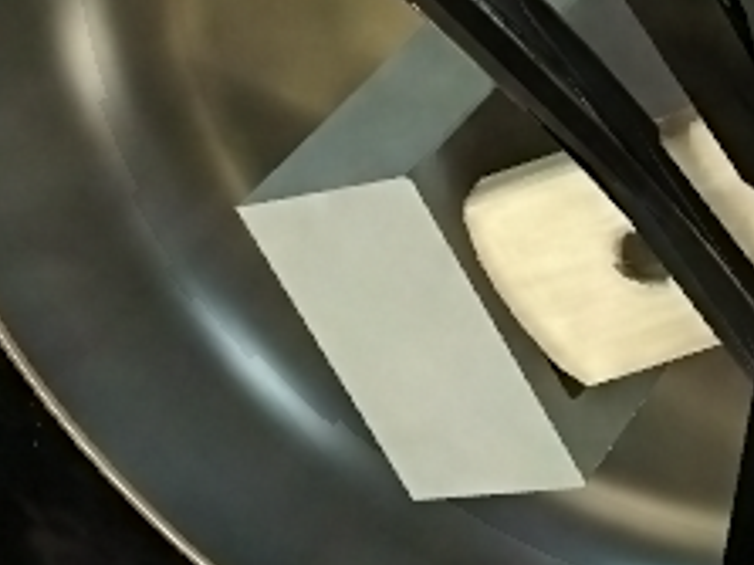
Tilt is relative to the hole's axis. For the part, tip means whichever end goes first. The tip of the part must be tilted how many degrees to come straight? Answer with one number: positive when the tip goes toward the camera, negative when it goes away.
-2°
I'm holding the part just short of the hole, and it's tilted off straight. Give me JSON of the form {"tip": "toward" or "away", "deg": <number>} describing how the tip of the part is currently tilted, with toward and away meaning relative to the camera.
{"tip": "toward", "deg": 2}
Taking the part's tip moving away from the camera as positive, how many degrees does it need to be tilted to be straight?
2°
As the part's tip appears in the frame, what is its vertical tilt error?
Tip tilted down
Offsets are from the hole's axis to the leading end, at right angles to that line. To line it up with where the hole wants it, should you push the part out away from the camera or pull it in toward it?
Push out
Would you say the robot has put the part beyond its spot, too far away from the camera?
No
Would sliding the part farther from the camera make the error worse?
No
